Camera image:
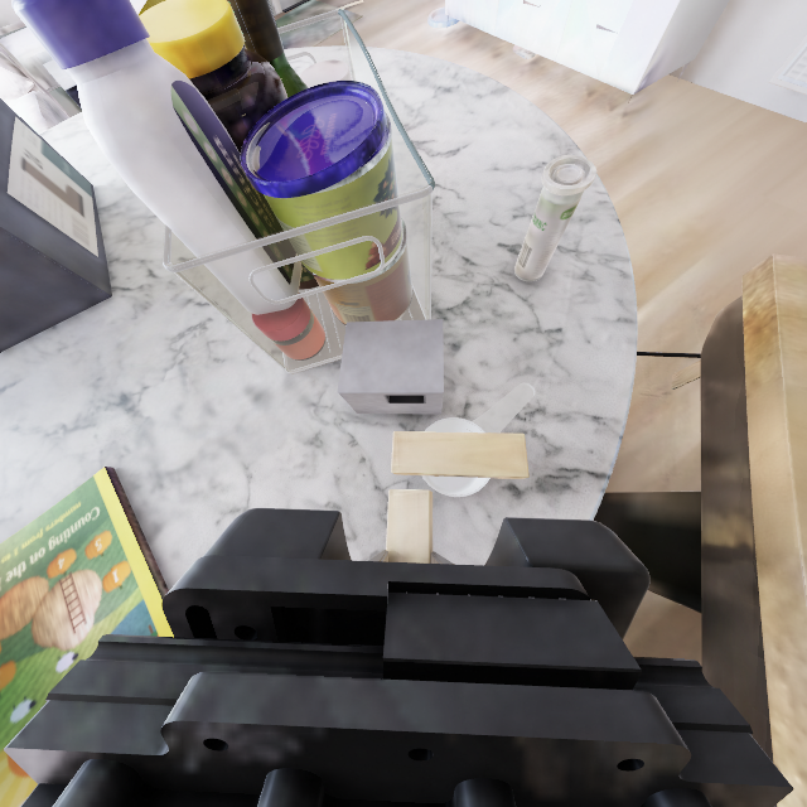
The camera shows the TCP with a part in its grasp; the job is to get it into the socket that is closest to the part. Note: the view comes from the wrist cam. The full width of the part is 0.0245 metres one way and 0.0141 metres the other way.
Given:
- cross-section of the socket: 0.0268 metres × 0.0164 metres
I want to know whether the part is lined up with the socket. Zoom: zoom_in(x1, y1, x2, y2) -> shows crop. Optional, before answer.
zoom_in(290, 320, 580, 610)
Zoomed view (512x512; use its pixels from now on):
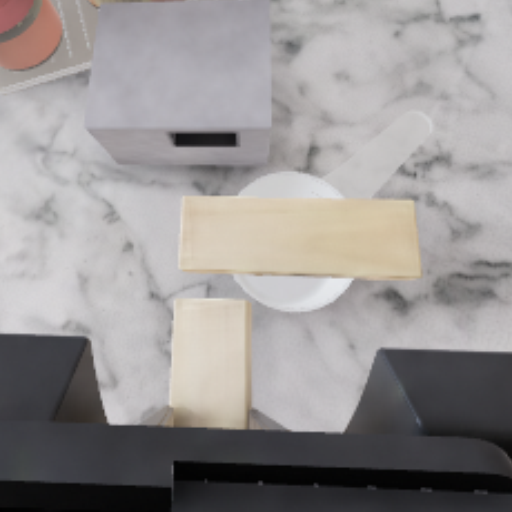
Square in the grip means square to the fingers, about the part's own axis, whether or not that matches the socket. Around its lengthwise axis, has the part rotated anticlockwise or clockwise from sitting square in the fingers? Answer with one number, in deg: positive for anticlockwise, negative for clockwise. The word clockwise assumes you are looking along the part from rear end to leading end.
12
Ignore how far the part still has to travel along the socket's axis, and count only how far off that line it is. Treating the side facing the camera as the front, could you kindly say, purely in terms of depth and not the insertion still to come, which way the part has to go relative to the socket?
Toward the back
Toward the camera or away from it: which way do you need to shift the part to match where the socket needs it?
Away
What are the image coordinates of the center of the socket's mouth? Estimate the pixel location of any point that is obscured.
[204, 139]
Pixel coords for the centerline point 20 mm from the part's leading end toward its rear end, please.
[212, 364]
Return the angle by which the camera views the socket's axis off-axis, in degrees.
70
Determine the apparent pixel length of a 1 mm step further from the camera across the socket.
0.8
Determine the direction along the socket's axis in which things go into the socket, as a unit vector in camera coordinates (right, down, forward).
[0.04, -0.94, 0.33]
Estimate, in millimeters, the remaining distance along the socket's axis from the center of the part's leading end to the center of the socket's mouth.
63.2 mm
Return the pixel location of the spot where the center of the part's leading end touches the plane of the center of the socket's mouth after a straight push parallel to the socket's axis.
[218, 127]
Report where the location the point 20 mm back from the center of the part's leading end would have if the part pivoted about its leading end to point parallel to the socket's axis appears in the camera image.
[212, 364]
